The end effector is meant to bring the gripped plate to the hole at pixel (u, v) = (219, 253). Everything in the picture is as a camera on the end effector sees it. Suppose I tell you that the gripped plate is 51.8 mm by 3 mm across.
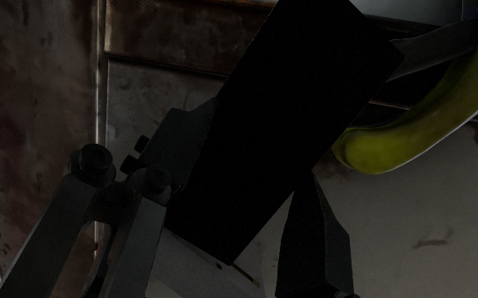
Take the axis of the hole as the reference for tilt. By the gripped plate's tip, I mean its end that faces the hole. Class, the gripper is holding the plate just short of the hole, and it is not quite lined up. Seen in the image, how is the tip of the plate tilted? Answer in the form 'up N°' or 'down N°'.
down 7°

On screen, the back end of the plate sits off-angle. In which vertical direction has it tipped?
Up

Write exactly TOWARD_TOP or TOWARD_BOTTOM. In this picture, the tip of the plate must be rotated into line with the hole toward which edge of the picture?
TOWARD_TOP

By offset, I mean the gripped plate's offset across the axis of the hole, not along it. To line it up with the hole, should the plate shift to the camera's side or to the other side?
the other side

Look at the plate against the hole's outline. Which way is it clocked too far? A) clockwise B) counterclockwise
B

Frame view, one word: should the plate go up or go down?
down

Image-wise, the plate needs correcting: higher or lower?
Lower

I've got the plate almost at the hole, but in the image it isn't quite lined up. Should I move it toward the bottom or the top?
bottom

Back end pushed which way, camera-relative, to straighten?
Toward the camera.

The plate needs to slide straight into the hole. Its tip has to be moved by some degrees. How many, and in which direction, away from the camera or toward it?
3 degrees, away from the camera.
